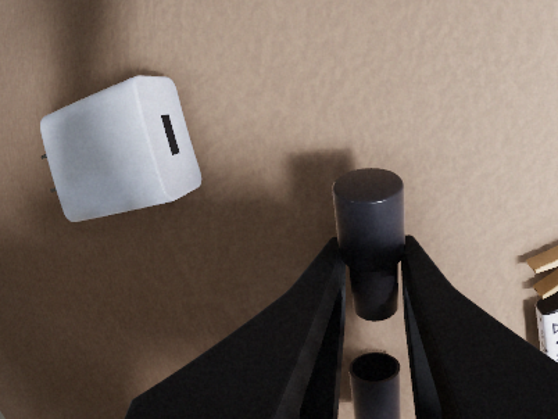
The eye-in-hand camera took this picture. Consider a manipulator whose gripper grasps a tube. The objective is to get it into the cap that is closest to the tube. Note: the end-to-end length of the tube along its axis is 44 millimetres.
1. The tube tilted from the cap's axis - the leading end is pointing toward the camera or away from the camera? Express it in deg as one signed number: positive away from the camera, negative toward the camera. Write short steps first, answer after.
If it were straight, the tube would be seen about 57° from end-on
It's seen about 43° from end-on
Its tail end leans 57 - 43 = 14° toward the camera, so its leading end points away from the camera
Final answer: 14
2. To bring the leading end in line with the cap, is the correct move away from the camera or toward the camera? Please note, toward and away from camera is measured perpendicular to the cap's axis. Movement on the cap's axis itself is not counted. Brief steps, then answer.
Leading end at (375, 305), cap at (374, 367)
Gap along the axis ≈ 30.4 mm
Pushed straight in, it lands at (379, 375)
Its miss has a component of 8.2 px toward the camera
Scale that way ≈ 1.83 px/mm
Offset = 8.2 / 1.83 = 4.5 mm
Final answer: Away
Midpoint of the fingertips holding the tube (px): (372, 252)
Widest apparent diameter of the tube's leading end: 45 px
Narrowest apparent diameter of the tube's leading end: 31 px
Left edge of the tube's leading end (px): (353, 306)
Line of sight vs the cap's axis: 48°
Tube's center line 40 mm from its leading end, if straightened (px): (370, 180)
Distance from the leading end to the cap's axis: 4.7 mm
